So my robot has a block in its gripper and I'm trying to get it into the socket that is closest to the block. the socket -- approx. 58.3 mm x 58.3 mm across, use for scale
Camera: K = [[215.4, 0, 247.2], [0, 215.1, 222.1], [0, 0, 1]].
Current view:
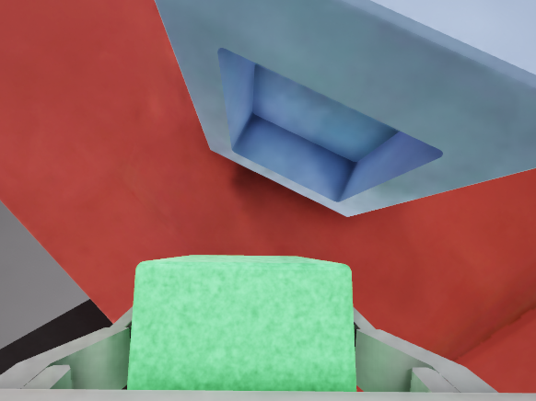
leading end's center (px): [244, 257]
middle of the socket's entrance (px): [298, 152]
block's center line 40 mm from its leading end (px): [243, 368]
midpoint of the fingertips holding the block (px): [243, 320]
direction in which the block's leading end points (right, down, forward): [0.01, -0.99, 0.12]
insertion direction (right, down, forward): [0.45, -0.89, 0.09]
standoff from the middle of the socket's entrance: 43.2 mm
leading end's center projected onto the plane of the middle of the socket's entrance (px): [292, 161]
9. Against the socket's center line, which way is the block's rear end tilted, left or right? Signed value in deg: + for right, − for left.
26
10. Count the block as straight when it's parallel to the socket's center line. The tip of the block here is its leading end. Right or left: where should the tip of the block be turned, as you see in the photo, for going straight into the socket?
right
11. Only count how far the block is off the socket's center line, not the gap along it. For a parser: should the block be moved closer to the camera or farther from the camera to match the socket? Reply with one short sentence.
It should be moved closer to the camera.
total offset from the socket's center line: 9.5 mm
